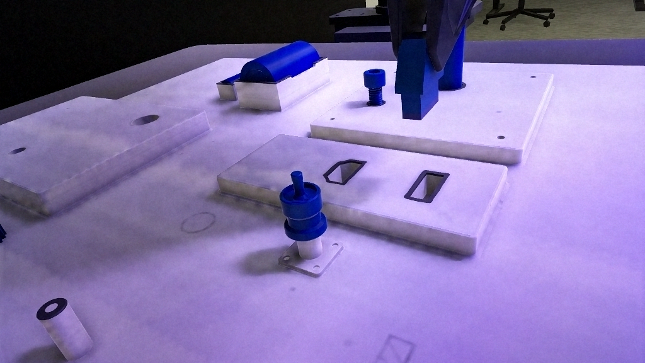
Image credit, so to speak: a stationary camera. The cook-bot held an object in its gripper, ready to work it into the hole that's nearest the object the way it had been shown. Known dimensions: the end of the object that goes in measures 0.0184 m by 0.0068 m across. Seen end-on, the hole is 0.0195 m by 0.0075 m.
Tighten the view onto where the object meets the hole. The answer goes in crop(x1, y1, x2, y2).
crop(290, 10, 570, 290)
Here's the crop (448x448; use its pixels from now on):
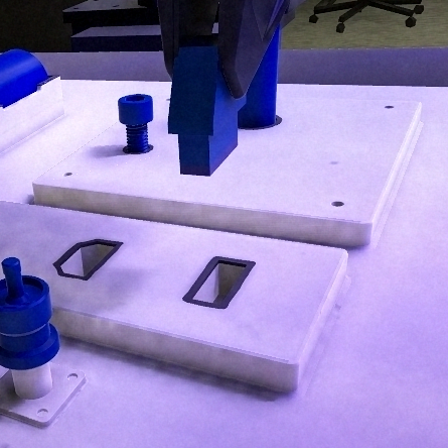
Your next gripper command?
Shift the object 2.0 mm to the right and 1.9 mm nearer to the camera. Then push it straight in.
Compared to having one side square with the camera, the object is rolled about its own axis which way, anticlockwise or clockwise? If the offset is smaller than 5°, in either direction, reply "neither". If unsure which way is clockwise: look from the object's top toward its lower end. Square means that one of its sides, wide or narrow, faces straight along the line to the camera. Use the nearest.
clockwise
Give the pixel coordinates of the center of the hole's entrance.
(219, 281)
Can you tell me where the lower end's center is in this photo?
(210, 159)
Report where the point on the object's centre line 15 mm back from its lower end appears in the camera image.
(207, 91)
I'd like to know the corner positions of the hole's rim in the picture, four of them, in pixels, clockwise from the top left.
(218, 259), (247, 264), (220, 305), (189, 298)
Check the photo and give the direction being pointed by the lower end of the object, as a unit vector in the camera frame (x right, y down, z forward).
[0.15, 0.85, 0.50]
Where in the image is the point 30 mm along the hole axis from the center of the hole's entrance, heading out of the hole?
(219, 164)
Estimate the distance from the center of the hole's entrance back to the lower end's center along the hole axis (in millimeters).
30.6
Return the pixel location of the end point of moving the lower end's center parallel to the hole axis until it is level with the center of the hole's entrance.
(211, 277)
